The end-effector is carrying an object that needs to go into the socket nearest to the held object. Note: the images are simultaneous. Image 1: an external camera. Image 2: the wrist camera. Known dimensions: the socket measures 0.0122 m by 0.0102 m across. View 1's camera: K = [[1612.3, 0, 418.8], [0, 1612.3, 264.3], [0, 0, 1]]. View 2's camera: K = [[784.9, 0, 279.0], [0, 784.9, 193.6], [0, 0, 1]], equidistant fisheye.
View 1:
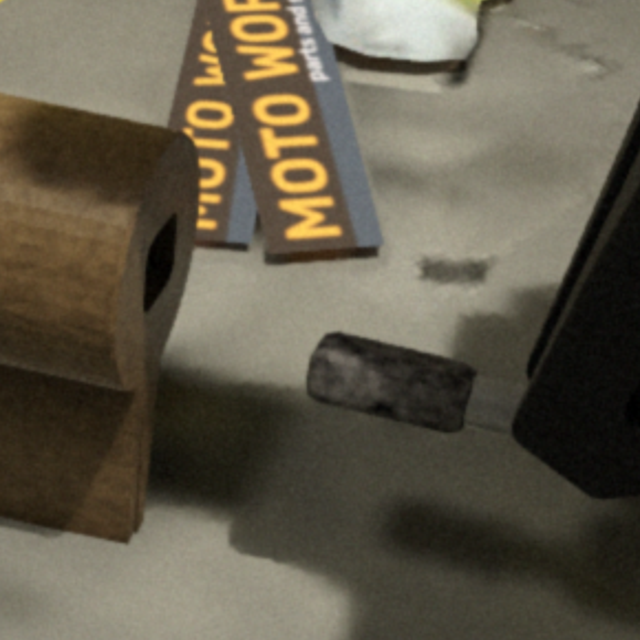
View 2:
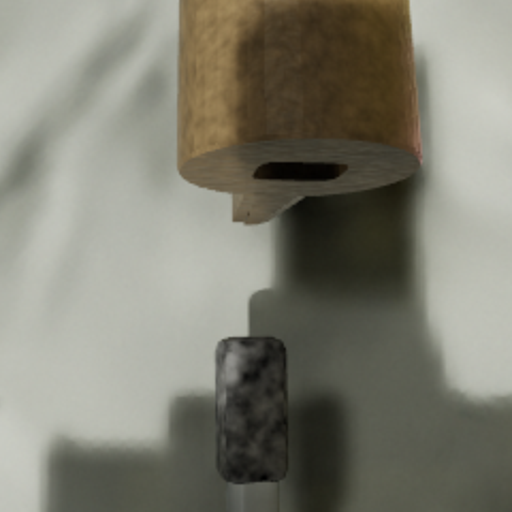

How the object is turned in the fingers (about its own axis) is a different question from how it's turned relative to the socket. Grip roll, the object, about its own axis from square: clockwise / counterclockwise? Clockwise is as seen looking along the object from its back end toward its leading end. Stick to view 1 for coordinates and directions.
Clockwise

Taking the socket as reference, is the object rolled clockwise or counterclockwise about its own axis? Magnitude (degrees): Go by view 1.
9° clockwise

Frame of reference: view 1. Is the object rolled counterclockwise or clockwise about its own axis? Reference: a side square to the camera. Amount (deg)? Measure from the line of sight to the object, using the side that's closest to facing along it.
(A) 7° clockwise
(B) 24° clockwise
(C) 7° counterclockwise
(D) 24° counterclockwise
D

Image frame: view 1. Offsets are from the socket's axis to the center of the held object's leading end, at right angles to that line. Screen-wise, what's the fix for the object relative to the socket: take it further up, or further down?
Take it further up on the screen.

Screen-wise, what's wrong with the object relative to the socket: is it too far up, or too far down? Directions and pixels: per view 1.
It's too far down on the screen.

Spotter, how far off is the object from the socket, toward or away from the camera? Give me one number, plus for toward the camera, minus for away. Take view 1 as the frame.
+2.5 mm

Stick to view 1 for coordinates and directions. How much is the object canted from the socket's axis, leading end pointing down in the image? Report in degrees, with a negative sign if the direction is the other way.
-1

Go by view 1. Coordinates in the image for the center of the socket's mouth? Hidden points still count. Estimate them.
[160, 262]

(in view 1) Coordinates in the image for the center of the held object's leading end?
[312, 362]

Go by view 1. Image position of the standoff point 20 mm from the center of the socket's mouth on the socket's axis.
[315, 296]

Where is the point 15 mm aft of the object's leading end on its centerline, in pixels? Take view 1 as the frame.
[432, 391]

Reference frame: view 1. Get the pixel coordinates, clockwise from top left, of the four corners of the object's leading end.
[324, 325], [315, 374], [300, 400], [308, 350]

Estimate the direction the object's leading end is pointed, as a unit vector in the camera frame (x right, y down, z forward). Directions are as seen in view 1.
[-0.97, -0.22, 0.09]

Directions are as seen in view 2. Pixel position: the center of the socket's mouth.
[300, 171]

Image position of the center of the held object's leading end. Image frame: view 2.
[250, 336]

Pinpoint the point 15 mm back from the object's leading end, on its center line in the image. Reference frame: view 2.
[251, 446]

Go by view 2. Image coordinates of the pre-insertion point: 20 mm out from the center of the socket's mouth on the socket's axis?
[304, 321]

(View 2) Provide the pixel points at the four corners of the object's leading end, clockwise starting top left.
[212, 337], [226, 336], [288, 336], [271, 337]

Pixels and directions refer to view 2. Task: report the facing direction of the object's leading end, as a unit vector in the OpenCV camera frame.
[-0.02, -0.98, 0.20]

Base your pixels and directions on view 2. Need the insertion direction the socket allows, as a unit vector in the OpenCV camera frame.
[-0.03, -0.98, 0.21]

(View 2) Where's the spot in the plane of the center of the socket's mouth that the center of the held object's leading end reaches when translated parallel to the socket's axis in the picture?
[246, 180]

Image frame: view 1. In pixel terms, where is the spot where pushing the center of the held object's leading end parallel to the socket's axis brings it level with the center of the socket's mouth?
[141, 324]

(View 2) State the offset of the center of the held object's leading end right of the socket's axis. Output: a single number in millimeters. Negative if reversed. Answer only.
-7.3

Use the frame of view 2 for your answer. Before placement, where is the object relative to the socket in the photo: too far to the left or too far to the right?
It's too far to the left.
